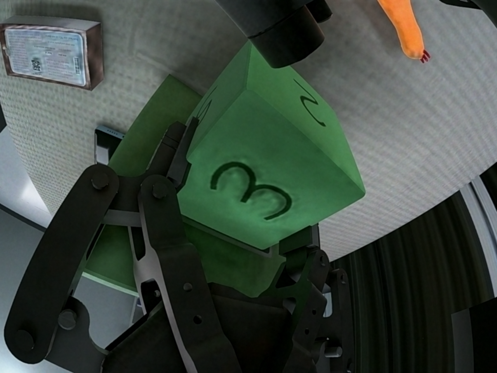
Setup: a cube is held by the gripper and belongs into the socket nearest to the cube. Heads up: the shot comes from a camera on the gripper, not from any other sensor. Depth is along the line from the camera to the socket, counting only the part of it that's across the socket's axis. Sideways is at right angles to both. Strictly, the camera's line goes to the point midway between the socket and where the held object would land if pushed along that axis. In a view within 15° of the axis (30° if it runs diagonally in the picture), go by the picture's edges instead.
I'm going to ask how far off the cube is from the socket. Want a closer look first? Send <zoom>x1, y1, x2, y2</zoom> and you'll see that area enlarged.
<zoom>60, 73, 360, 373</zoom>
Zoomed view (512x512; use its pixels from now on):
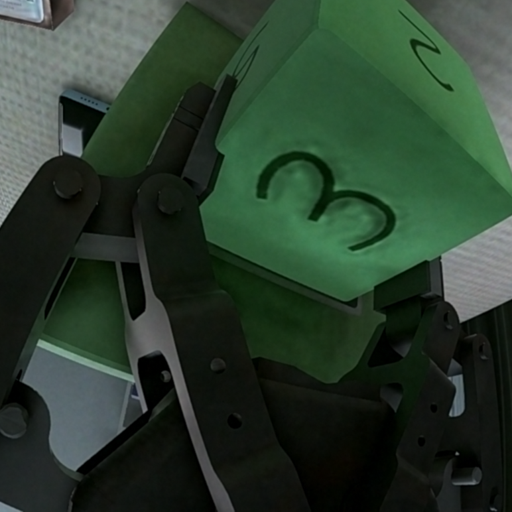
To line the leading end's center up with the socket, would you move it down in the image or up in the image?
down
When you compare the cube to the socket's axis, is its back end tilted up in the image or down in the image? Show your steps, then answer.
Leading end at (276, 186)
50 mm back along its center line: (378, 105)
If it were straight, that would be at (381, 112)
The difference has a component of 7.6 px up in the image
At about 3.45 px/mm, that's 7.6 / 3.45 = 2.2 mm
Its back end leans asin(2.2 / 50) = 3° that way, so its leading end points down in the image
Final answer: up
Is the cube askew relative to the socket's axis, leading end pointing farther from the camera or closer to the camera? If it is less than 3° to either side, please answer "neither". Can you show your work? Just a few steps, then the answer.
Leading end at (276, 186)
50 mm back along its center line: (378, 105)
If it were straight, that would be at (381, 112)
The difference has a component of 1.8 px farther from the camera
At about 1.4 px/mm, that's 1.8 / 1.4 = 1.3 mm
Its back end leans asin(1.3 / 50) = 1° that way, so its leading end points closer to the camera
Final answer: neither
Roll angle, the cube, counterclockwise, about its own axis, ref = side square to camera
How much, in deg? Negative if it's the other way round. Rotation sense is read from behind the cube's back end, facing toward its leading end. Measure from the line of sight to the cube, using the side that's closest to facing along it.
30
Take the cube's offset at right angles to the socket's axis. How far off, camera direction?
8.7 mm too close to the camera.
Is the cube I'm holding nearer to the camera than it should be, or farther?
It's nearer than it should be.
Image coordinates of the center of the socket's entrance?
(294, 194)
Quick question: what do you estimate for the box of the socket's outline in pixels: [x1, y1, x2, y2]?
[185, 85, 361, 309]
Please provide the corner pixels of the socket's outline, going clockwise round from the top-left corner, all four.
(236, 85), (361, 171), (357, 309), (185, 232)
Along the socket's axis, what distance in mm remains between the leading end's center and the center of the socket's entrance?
2.8 mm
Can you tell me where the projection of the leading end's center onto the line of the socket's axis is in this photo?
(298, 191)
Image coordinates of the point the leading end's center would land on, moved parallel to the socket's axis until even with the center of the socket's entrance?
(271, 189)
